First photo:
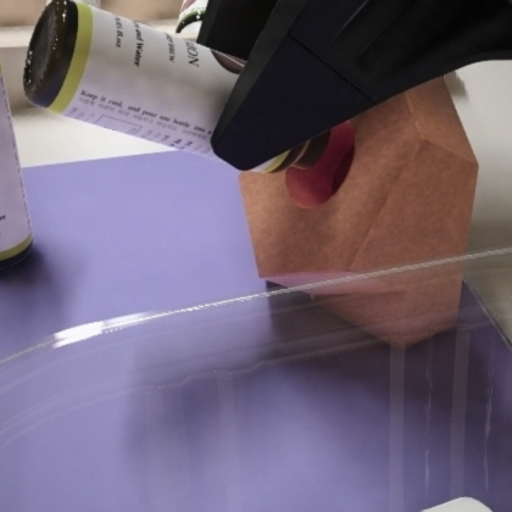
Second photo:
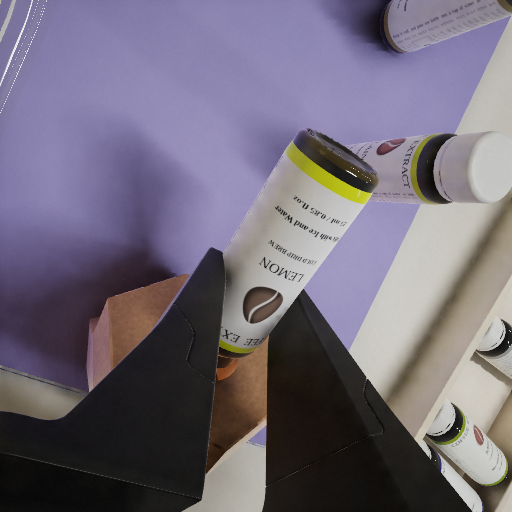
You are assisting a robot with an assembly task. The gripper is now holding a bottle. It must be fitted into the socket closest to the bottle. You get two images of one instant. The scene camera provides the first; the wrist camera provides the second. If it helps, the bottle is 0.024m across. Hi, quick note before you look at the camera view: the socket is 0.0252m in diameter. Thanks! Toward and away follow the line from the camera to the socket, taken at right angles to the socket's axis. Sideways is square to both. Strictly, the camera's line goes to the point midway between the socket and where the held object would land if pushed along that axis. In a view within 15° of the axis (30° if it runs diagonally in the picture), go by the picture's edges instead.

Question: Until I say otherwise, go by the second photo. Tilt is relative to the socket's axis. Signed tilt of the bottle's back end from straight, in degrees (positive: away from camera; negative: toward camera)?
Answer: +7°
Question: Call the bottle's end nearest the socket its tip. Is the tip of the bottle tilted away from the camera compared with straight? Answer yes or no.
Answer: no
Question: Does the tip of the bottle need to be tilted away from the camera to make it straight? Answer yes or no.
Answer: yes
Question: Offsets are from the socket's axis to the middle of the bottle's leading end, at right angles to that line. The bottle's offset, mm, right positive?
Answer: 2.1 mm
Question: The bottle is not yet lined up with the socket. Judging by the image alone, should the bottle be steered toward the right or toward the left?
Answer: Toward the left
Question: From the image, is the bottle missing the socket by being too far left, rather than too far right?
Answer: No
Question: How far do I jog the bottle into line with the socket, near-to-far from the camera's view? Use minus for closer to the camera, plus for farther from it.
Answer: +4.2 mm
